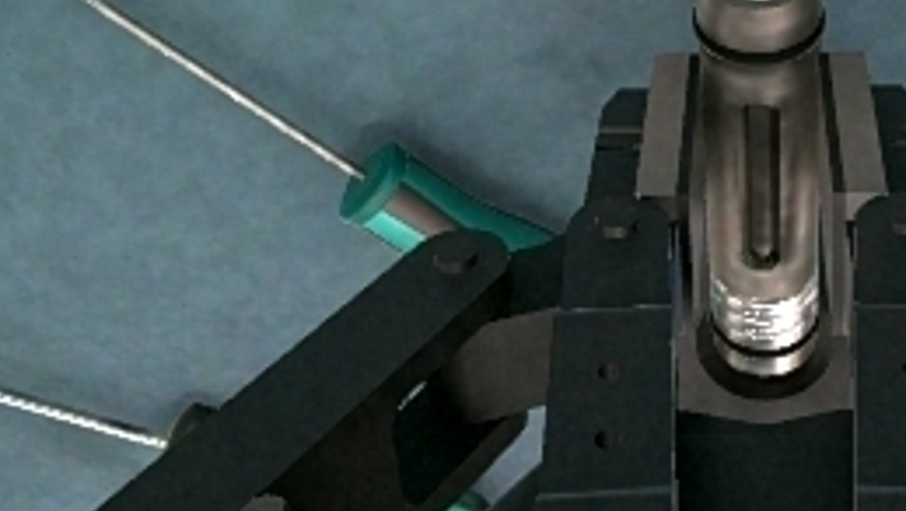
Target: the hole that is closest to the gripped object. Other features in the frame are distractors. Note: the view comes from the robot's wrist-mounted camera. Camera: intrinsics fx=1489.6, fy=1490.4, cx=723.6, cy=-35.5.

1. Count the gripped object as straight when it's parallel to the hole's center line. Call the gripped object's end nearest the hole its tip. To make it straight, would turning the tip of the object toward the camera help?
No
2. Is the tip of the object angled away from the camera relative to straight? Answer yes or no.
no
